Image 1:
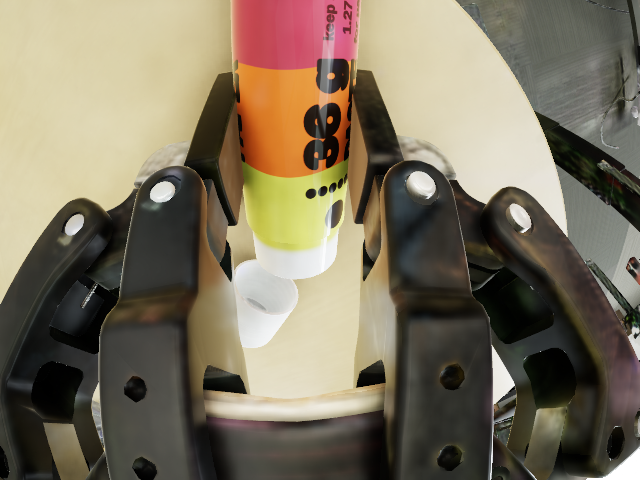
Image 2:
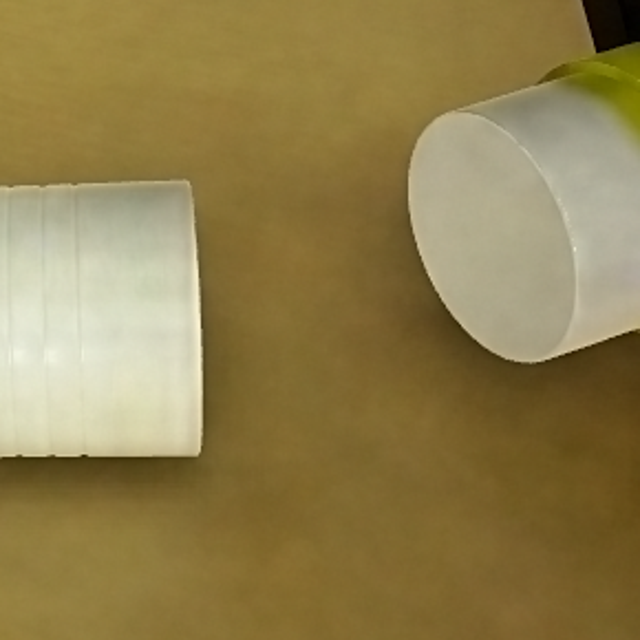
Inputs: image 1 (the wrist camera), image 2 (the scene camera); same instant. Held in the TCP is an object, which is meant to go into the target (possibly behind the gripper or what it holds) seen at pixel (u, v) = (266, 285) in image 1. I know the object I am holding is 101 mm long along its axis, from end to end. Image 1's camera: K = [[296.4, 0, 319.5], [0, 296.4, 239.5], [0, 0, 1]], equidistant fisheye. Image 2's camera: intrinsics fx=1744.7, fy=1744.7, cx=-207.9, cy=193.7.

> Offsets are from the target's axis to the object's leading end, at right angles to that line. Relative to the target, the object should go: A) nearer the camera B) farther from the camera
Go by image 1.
B
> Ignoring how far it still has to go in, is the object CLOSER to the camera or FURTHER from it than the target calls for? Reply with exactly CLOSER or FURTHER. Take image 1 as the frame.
CLOSER
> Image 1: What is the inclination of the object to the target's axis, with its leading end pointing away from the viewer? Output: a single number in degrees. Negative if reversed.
10
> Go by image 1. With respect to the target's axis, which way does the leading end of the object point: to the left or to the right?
right
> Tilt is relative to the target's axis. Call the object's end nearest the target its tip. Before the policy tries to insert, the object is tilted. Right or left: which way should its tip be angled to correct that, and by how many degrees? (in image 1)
Left, 24 degrees
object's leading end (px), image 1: (296, 250)
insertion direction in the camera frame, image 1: [-0.47, 0.71, 0.52]
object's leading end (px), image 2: (486, 238)
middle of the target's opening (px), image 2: (193, 316)
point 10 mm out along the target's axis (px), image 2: (290, 314)
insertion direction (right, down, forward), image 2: [-0.98, 0.03, 0.18]
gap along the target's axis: 29.0 mm
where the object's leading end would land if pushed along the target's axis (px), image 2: (193, 246)
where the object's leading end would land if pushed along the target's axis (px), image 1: (264, 301)
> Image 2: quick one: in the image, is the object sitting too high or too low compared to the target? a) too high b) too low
a
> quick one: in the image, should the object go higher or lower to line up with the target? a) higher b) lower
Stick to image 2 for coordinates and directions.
b
